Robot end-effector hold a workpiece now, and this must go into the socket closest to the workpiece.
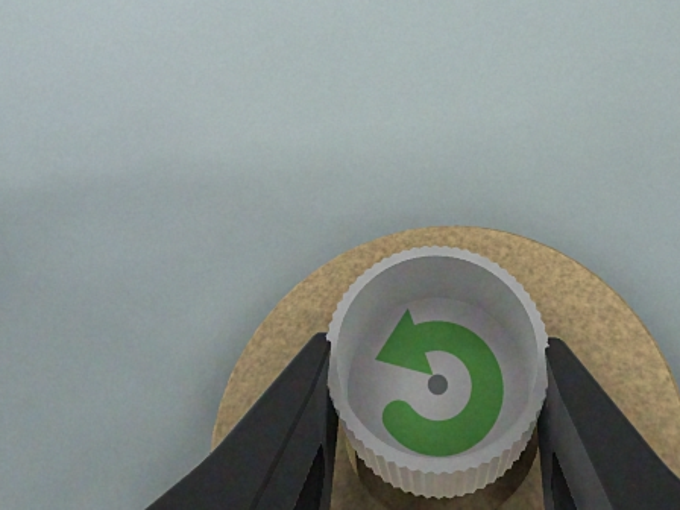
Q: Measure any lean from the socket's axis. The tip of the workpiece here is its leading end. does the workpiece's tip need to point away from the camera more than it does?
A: no
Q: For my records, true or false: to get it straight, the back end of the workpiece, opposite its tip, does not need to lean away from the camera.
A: False
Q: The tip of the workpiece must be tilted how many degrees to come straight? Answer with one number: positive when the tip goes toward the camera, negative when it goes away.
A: +9°
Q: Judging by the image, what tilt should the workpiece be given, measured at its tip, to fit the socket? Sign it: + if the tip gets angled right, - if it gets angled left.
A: 3°
